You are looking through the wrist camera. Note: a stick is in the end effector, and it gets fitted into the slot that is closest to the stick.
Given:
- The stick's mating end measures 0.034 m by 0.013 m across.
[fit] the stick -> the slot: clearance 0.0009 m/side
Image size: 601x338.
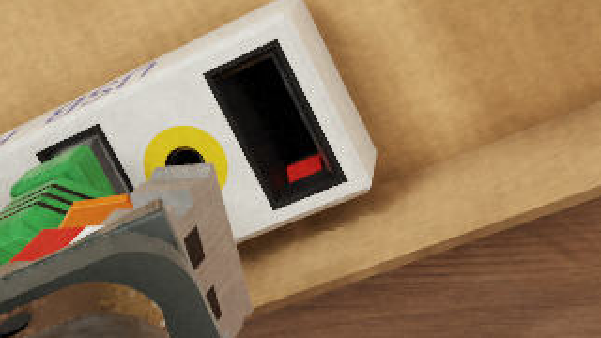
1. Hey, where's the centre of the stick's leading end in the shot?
(208, 235)
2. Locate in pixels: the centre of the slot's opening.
(275, 127)
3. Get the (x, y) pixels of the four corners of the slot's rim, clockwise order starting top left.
(212, 77), (273, 48), (338, 177), (276, 202)
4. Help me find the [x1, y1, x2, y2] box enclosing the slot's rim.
[212, 48, 338, 202]
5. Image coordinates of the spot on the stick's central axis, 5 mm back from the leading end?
(199, 247)
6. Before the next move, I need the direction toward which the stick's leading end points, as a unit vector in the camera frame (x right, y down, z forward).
[0.47, -0.46, 0.75]
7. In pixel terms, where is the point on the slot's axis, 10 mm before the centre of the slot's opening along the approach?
(270, 139)
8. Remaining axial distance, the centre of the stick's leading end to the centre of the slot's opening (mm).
78.5 mm
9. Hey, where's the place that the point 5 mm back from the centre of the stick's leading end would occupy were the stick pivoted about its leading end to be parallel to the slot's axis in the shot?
(204, 245)
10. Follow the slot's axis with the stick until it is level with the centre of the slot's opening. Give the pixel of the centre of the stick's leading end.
(262, 121)
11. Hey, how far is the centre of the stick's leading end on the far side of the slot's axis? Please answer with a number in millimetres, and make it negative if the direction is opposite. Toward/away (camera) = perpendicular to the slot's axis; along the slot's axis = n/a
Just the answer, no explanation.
-0.2
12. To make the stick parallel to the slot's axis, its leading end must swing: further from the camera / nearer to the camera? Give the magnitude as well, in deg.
11° further
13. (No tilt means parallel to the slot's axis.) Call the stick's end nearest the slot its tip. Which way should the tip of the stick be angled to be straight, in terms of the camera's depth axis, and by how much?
Away from the camera, 11°
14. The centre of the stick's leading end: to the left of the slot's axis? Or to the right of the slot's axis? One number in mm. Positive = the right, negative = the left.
-3.7
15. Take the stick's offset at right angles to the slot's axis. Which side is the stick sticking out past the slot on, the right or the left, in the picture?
left
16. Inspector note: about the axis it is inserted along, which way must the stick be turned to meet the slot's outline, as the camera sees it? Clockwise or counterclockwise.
counterclockwise
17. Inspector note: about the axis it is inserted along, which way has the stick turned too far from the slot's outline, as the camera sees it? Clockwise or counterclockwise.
clockwise
